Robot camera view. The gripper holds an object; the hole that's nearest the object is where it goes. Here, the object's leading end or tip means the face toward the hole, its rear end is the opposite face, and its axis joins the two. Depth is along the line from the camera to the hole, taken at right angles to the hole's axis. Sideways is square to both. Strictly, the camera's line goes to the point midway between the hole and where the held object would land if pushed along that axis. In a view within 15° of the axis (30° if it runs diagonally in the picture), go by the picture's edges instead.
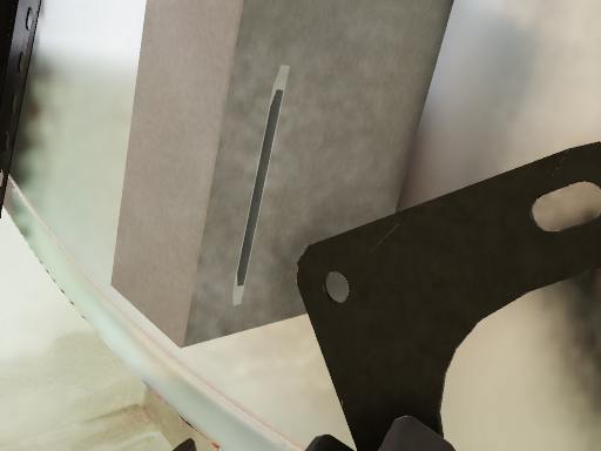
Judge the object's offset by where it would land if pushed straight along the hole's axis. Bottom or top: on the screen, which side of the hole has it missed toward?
bottom
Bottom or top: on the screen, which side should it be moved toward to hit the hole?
top
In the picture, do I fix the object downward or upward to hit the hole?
Fix it upward in the picture.
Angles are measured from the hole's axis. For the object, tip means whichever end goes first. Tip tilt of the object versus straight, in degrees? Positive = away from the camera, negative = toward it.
-6°
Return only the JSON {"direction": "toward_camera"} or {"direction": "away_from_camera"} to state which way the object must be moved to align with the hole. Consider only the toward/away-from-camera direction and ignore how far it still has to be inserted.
{"direction": "toward_camera"}
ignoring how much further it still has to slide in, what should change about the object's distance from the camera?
make it closer
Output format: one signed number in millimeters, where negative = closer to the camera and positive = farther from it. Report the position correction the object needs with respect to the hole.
-8.9
